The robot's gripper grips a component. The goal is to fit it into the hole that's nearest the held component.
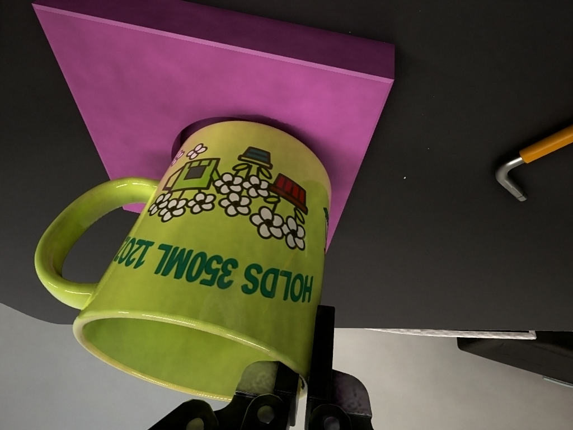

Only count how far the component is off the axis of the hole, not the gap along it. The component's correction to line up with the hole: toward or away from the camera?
Away

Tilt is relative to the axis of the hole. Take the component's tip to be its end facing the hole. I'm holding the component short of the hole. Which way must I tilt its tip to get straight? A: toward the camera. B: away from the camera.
A

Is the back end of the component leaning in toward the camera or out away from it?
toward

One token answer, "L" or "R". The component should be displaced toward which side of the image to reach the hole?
L

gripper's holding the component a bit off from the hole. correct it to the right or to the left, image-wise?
to the left
